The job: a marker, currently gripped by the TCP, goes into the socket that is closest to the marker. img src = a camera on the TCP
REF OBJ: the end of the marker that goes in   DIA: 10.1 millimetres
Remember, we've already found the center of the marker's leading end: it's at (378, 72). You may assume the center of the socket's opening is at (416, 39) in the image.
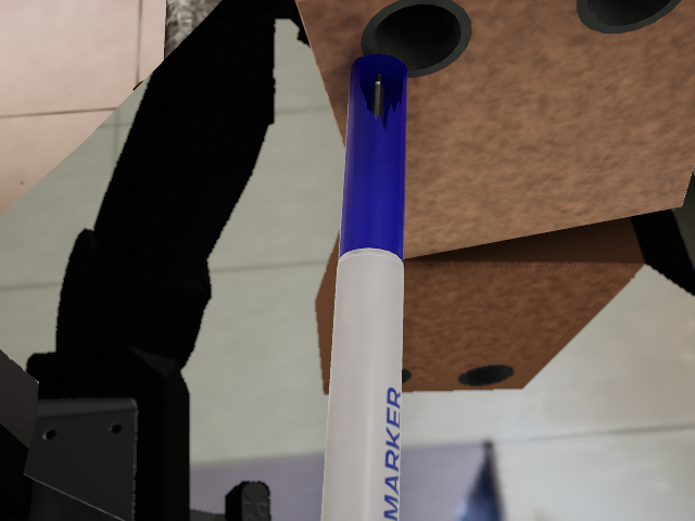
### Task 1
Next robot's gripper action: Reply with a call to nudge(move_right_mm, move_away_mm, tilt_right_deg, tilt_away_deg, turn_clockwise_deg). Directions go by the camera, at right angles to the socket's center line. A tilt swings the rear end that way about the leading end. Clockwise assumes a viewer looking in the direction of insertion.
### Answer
nudge(7.4, -5.1, 9, 0, 0)
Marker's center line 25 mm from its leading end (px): (373, 190)
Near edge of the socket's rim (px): (411, 5)
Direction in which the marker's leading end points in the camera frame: [0.05, -0.88, 0.47]
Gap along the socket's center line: 0.9 mm
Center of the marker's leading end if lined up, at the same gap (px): (417, 42)
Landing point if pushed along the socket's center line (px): (378, 68)
